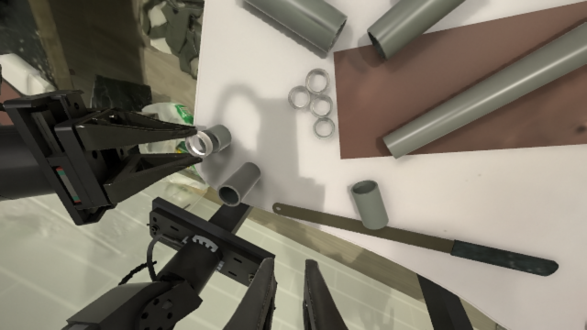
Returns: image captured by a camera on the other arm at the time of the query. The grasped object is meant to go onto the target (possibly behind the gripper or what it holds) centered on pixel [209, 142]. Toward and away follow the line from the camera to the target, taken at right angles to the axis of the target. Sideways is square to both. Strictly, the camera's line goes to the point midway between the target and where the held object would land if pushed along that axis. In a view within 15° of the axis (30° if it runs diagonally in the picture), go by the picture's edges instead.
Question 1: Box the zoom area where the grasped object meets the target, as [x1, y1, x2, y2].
[160, 90, 260, 190]
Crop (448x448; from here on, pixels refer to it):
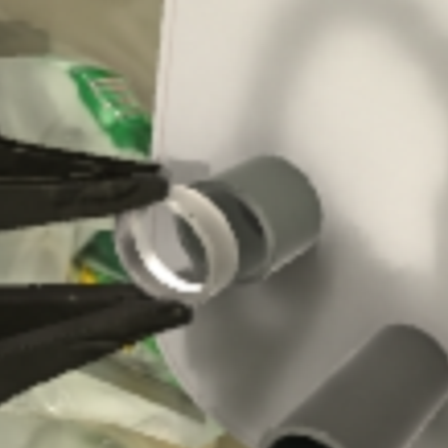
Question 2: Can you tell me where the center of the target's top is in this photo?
(223, 234)
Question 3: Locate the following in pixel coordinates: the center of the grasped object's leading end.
(187, 240)
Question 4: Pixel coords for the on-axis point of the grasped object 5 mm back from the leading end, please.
(172, 247)
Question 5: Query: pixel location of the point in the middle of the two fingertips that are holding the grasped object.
(181, 245)
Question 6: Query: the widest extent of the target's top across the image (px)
119 px
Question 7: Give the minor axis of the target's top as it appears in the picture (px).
86 px
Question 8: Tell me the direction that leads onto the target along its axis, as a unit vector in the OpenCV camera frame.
[0.25, -0.44, 0.86]
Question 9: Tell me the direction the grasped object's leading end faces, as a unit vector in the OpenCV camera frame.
[0.27, -0.43, 0.86]
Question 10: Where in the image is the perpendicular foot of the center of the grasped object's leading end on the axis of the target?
(206, 243)
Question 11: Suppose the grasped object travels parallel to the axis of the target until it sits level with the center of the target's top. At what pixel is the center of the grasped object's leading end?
(205, 230)
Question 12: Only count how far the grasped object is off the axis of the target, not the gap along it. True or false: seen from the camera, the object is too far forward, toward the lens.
False
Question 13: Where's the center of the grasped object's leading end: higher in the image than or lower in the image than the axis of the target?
higher
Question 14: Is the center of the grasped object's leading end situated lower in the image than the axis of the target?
no
